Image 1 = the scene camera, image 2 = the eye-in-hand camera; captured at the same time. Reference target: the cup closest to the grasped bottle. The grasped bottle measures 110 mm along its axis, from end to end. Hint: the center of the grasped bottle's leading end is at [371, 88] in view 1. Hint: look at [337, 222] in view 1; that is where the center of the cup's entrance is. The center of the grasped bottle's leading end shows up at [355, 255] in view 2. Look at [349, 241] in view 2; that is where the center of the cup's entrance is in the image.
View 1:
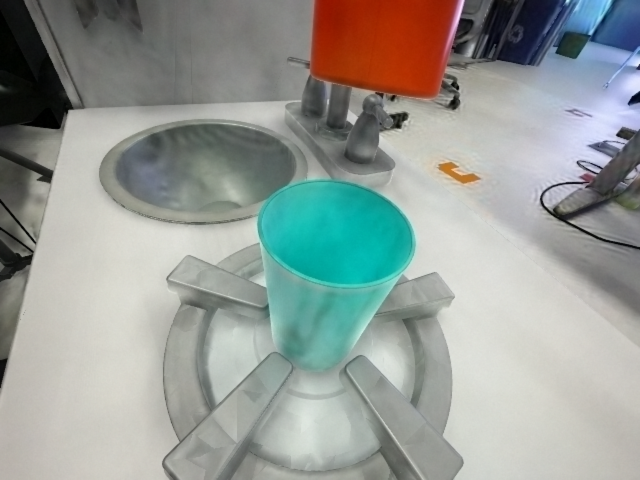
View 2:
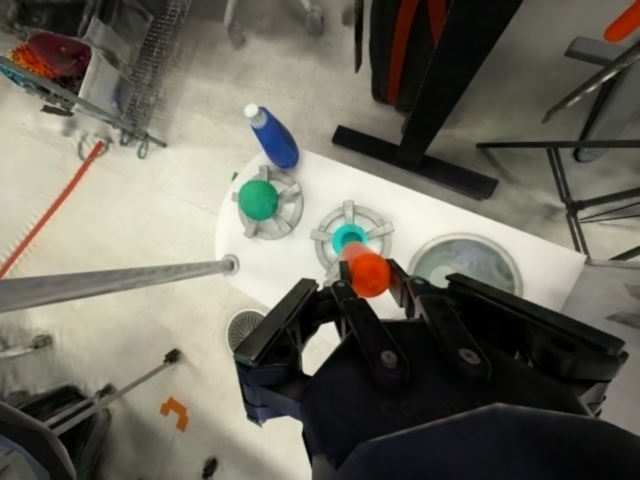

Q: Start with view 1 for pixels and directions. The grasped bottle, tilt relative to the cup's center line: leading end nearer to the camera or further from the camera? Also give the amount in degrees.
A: 14° nearer

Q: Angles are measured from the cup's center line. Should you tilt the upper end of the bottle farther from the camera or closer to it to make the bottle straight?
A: closer

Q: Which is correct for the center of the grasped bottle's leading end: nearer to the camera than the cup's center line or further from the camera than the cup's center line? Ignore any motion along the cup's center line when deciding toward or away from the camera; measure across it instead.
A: Further

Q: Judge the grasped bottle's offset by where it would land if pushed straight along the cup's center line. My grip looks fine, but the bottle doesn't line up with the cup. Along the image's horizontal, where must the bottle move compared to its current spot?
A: To the left of it.

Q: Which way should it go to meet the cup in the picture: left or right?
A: Left
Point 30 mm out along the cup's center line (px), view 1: [359, 127]
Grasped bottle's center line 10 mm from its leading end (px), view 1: [381, 45]
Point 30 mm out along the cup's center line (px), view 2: [348, 240]
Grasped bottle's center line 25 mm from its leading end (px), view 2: [357, 261]
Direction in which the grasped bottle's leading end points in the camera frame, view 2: [0.07, -0.17, 0.98]
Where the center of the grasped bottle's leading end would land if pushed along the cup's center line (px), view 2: [355, 254]
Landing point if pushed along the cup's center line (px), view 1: [348, 188]
